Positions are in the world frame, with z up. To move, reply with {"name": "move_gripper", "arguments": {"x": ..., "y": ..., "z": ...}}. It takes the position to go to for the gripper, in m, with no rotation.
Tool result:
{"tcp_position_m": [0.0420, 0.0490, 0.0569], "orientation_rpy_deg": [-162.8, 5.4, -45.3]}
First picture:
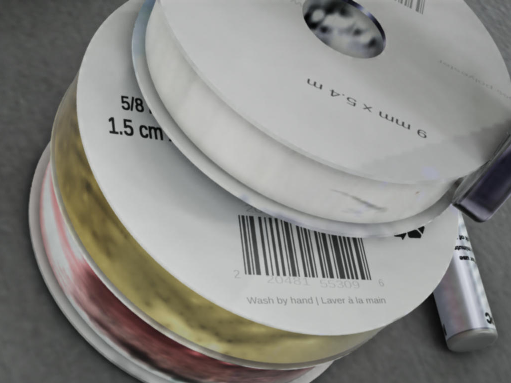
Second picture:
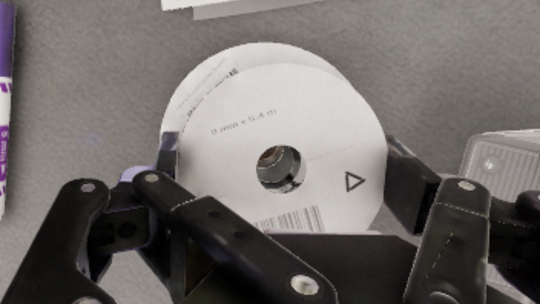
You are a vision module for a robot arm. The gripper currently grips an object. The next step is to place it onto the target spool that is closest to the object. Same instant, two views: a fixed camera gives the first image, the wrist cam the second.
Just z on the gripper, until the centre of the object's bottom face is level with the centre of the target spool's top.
{"name": "move_gripper", "arguments": {"x": 0.0420, "y": 0.0490, "z": 0.0444}}

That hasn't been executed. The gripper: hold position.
{"name": "move_gripper", "arguments": {"x": 0.0420, "y": 0.0490, "z": 0.0569}}
